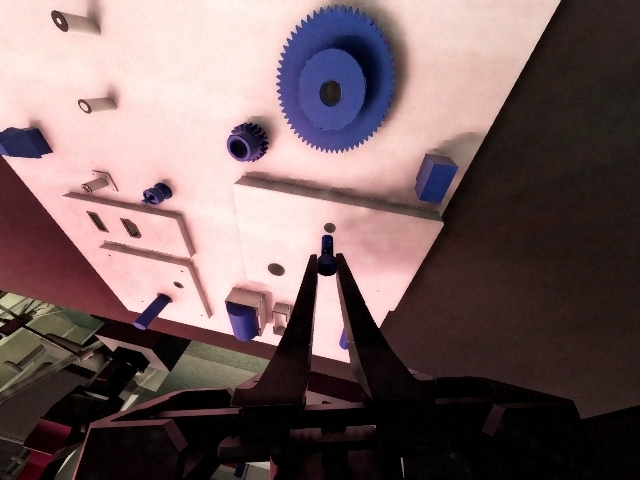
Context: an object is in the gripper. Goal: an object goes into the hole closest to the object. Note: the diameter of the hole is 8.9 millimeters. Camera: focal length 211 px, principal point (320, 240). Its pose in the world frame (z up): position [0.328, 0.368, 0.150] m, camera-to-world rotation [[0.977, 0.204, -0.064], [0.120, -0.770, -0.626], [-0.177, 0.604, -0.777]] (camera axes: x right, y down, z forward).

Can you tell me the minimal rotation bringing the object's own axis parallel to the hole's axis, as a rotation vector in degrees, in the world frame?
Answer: [-6, -9, 0]
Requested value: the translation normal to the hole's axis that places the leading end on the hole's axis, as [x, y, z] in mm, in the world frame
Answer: [0.1, 0.6, 0.0]
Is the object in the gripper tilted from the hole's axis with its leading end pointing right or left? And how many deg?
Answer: Left, 9.5°
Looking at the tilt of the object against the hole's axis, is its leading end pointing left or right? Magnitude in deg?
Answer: Left, 9.5°
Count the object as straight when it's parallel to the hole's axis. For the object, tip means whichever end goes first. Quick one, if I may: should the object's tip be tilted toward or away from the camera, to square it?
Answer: Away
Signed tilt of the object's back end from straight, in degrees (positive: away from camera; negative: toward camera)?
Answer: +5.2°
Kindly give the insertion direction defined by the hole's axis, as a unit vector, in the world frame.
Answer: [0.00, 0.00, -1.00]
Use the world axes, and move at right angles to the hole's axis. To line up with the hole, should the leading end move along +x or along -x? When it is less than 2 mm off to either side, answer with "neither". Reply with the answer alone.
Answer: neither
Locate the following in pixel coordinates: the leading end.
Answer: (327, 238)
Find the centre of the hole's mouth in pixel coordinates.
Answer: (329, 228)
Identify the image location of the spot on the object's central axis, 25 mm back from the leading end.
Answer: (327, 265)
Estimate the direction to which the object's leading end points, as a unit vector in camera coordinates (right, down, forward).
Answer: [0.03, -0.70, 0.71]
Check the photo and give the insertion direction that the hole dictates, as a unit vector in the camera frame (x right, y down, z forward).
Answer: [0.18, -0.60, 0.78]
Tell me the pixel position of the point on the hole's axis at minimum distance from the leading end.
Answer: (327, 237)
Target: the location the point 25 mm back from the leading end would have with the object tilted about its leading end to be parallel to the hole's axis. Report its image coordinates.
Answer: (321, 262)
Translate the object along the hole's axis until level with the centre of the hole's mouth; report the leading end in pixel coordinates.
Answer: (329, 228)
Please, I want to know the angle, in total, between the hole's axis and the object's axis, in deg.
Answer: 10.8°
